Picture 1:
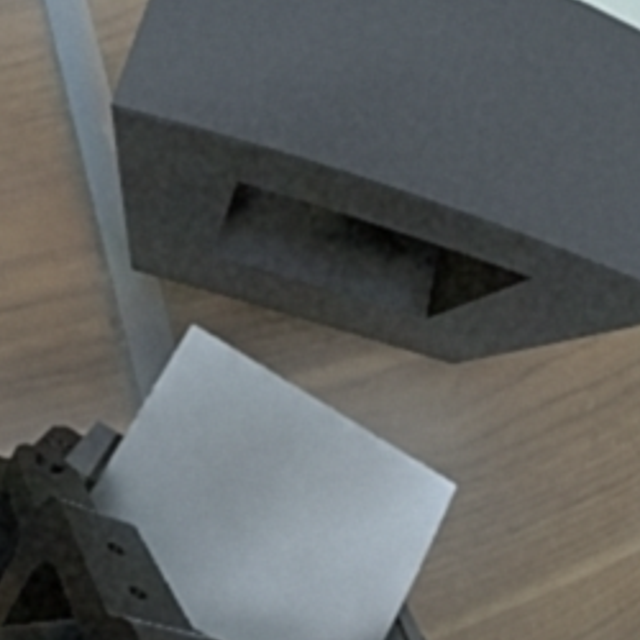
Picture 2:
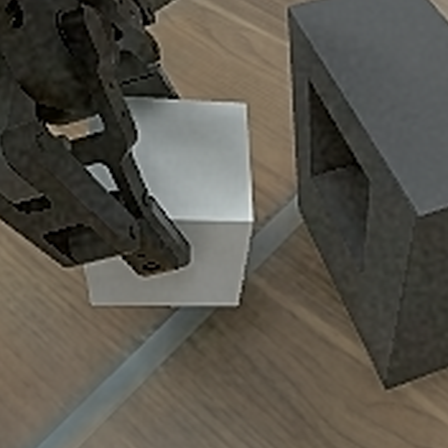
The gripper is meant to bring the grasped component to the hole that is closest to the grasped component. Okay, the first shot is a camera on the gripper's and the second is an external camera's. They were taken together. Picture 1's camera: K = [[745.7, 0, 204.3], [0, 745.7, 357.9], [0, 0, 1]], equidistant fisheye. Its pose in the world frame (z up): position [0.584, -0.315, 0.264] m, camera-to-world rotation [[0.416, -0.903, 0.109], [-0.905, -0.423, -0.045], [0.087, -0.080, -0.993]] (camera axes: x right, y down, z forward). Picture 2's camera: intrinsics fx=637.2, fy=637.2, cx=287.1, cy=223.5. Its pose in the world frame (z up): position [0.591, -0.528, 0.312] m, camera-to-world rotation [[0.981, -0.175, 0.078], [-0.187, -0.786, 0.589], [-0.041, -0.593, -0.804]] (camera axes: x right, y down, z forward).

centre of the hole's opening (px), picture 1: (351, 263)
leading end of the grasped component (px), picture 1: (285, 431)
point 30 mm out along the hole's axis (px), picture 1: (321, 380)
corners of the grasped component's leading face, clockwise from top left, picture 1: (192, 322), (458, 484), (346, 504), (153, 389)
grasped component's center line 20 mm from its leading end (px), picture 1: (246, 502)
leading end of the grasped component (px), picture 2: (242, 207)
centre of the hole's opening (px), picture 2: (335, 179)
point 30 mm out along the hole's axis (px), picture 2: (273, 198)
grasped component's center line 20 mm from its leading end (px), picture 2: (197, 205)
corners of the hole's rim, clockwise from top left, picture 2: (308, 77), (370, 181), (362, 275), (310, 176)
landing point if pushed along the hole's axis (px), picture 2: (332, 179)
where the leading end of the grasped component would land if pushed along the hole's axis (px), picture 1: (329, 262)

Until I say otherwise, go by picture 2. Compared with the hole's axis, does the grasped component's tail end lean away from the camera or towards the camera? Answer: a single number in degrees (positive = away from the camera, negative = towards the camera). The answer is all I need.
0

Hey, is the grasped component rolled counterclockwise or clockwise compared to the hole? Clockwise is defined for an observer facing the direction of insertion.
clockwise

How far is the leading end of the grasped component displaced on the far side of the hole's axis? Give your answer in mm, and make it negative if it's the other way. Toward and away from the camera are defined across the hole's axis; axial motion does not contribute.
+6.7

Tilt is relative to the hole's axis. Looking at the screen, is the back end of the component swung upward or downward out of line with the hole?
upward

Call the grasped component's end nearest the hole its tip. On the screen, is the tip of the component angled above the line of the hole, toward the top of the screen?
No
